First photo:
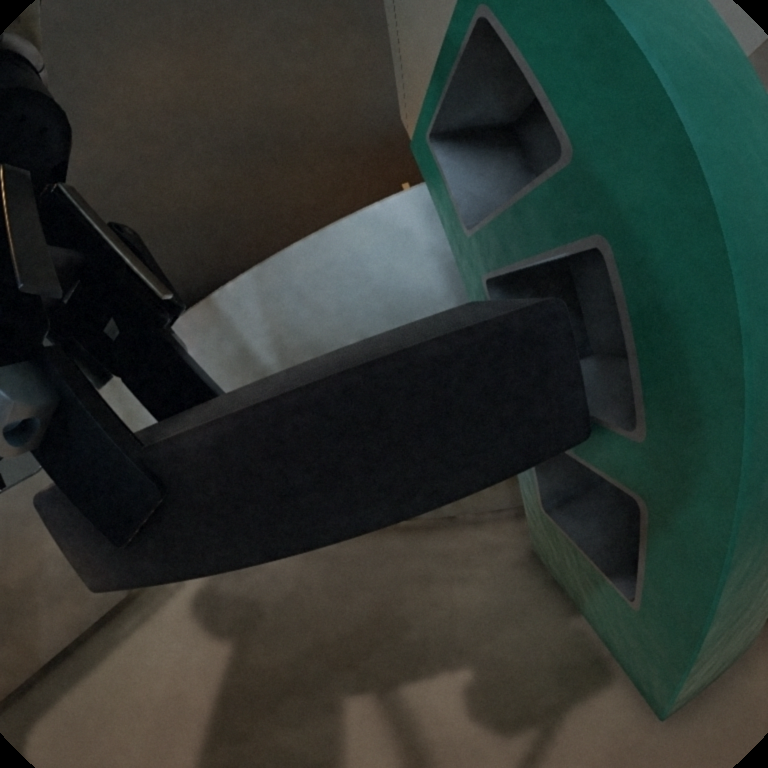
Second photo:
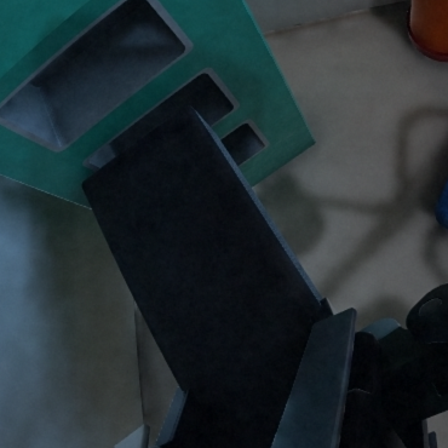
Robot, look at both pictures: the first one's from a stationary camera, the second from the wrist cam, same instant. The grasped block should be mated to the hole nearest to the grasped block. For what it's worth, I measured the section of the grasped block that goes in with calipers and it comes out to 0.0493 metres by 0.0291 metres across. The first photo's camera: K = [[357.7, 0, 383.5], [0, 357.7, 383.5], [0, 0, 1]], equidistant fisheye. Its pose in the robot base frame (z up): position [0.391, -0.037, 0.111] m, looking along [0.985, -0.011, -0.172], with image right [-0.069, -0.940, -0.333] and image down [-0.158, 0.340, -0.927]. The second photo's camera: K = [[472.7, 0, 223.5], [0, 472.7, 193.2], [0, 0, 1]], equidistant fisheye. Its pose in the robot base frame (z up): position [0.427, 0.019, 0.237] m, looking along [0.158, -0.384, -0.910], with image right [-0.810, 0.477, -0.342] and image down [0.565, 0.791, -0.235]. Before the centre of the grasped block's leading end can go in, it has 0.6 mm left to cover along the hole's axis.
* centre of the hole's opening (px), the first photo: (546, 336)
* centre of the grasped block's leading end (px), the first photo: (527, 354)
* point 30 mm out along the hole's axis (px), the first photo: (415, 384)
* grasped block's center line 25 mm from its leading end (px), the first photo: (433, 391)
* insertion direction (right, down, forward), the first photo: [0.94, -0.34, 0.01]
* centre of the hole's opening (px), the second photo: (164, 132)
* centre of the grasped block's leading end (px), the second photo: (148, 155)
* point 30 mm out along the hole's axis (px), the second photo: (202, 199)
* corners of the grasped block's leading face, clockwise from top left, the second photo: (77, 181), (187, 100), (213, 131), (116, 200)
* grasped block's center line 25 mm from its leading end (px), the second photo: (178, 208)
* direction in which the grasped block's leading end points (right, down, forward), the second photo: [-0.49, -0.79, 0.38]
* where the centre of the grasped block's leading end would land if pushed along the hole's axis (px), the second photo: (147, 153)
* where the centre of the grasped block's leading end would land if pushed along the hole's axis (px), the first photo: (530, 353)

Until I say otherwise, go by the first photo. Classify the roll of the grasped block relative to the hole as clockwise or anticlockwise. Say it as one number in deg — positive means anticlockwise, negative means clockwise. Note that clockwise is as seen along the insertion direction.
-2.3

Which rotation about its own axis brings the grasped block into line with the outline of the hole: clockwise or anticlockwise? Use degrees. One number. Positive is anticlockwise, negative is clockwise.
+2.3

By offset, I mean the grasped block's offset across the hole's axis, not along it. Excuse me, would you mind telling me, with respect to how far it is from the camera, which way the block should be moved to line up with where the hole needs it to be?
Nearer the camera

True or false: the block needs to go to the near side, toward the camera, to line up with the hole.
True

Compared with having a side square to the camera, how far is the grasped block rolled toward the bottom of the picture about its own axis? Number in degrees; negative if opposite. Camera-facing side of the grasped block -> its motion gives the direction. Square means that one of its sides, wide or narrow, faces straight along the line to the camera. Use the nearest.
+16.3

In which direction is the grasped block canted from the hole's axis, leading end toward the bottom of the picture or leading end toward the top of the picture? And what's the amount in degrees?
0.6 deg up

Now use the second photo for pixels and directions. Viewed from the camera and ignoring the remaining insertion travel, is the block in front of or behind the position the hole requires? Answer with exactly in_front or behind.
behind

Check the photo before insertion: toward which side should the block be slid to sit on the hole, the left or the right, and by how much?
The right, 9 mm

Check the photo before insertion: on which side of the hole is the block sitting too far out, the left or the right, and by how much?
The left, 9 mm
